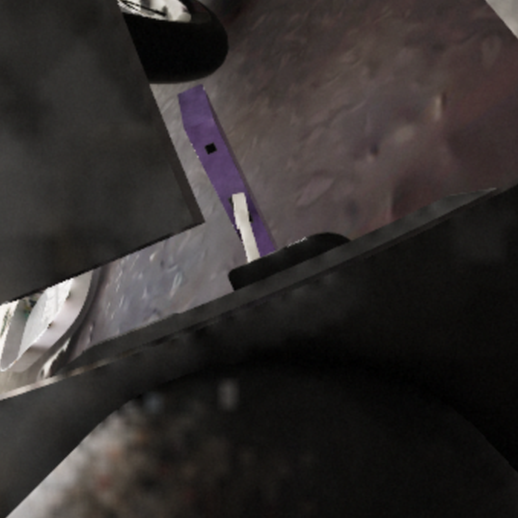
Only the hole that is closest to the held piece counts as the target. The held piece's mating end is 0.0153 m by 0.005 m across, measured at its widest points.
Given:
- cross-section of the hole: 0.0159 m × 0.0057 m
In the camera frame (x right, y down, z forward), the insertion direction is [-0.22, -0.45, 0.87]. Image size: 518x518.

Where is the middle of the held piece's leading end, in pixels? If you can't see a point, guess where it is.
(238, 203)

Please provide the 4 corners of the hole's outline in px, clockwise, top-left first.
(228, 199), (240, 194), (253, 220), (241, 225)

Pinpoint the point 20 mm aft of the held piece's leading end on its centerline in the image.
(244, 224)

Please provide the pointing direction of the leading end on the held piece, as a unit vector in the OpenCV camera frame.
[-0.17, -0.33, 0.93]

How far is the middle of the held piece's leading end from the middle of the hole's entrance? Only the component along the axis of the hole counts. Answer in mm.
1.0 mm

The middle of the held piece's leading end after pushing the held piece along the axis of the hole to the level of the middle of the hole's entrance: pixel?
(238, 202)

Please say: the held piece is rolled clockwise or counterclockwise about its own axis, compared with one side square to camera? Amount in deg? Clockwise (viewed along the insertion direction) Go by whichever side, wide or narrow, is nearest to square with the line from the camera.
6° clockwise

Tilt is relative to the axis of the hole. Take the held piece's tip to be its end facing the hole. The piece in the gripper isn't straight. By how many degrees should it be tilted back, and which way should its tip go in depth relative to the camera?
8°, tip toward the camera

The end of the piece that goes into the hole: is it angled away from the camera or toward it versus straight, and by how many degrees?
Away from the camera, 8°

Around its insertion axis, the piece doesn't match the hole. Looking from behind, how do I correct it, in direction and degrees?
Counter-clockwise by 16°

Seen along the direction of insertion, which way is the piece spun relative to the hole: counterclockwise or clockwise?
It's spun clockwise.

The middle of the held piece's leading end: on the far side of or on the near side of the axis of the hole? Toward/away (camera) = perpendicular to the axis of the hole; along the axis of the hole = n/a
Near side

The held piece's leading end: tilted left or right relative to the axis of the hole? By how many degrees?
1° right

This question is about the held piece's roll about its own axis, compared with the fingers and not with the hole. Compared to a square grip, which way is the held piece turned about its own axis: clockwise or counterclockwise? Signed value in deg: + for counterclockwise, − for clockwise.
-16

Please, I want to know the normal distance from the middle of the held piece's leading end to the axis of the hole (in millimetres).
4.5
